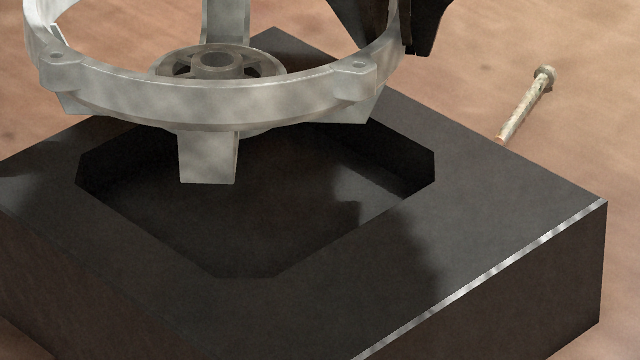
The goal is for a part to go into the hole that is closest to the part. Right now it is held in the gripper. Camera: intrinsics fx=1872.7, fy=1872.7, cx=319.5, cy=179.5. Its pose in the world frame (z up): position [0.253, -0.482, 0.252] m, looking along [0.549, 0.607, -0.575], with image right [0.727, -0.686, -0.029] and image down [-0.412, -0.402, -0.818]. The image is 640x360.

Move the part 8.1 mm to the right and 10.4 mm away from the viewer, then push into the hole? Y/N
No. That move goes the wrong way. Swing the part's tail end 4 degrees to the left and 4 degrees toward the viewer, pivoting on its leading end. Shift the part 8.1 mm to the right and 10.4 mm toward the viewer. Then slide it straight in.
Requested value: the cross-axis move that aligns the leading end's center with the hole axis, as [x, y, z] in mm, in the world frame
[-0.4, -13.2, 0.0]
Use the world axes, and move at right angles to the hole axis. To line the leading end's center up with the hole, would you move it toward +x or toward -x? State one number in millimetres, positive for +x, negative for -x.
-0.4
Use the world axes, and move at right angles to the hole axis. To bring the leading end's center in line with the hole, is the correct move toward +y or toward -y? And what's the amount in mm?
-y, 13.2 mm
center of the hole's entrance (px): [255, 167]
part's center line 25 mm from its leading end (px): [217, 11]
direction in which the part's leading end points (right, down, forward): [-0.03, 0.86, 0.51]
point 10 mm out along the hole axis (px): [253, 132]
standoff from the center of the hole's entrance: 10.8 mm
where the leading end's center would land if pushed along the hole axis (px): [219, 145]
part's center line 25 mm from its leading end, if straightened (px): [210, 15]
